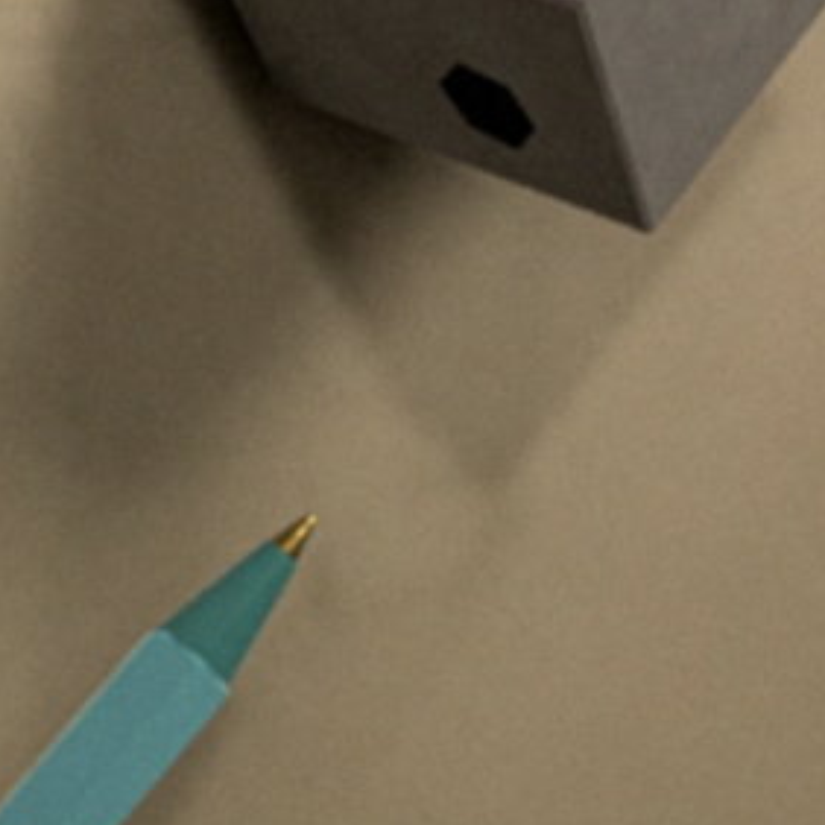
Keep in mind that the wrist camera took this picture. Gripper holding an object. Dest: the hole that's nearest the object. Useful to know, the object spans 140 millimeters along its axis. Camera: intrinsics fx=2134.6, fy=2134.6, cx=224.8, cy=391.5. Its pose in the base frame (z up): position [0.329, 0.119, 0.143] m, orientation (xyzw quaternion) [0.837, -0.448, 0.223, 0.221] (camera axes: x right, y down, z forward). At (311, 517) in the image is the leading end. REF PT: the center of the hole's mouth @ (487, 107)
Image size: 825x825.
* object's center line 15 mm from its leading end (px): (178, 674)
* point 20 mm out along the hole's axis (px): (330, 302)
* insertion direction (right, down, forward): [0.61, -0.75, 0.27]
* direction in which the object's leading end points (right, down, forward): [0.64, -0.73, 0.23]
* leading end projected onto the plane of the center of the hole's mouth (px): (562, 197)
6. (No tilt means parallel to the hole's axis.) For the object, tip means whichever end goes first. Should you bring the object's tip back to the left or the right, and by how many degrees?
The left, 2°
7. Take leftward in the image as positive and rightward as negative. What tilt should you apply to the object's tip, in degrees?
2°
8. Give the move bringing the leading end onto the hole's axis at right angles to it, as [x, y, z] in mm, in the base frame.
[1.7, 9.4, -1.6]
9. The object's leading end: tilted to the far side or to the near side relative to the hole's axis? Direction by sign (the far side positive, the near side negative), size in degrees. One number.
-3
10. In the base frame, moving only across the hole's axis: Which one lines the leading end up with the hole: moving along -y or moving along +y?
+y
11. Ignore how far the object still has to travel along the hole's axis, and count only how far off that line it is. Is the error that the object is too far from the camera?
Yes
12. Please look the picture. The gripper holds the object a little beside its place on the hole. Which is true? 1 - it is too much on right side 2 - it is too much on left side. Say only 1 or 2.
1
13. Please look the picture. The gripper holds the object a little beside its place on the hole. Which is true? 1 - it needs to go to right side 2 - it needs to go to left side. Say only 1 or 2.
2
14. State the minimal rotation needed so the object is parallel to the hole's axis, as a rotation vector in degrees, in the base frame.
[1, 3, 0]
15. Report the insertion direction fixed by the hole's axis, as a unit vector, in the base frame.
[0.98, -0.18, 0.00]
